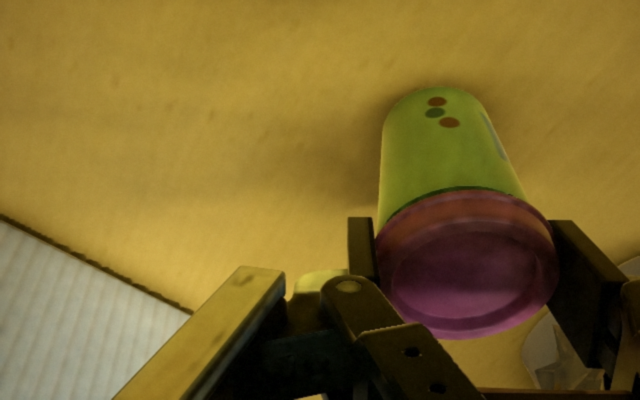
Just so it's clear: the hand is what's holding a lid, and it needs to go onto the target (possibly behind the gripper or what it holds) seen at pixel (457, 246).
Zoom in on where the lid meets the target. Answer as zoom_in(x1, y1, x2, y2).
zoom_in(320, 110, 600, 390)
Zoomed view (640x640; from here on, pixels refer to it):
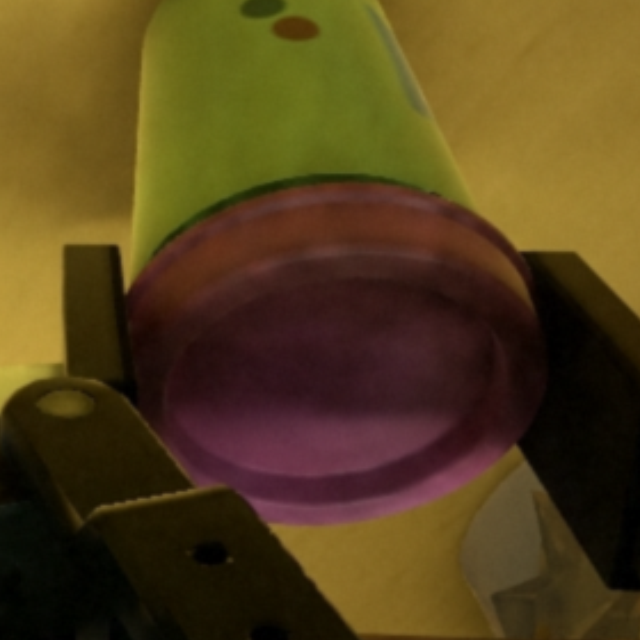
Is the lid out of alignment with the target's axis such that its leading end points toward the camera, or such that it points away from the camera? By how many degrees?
Away, 1°
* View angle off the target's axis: 47°
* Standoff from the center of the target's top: 6.3 mm
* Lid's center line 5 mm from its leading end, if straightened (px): (326, 373)
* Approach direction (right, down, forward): [0.03, -0.67, 0.74]
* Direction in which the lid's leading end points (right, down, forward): [0.02, -0.65, 0.76]
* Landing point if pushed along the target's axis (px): (312, 302)
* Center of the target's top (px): (313, 313)
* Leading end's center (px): (320, 341)
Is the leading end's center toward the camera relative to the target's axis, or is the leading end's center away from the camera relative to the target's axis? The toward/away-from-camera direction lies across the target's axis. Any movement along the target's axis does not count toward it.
Toward
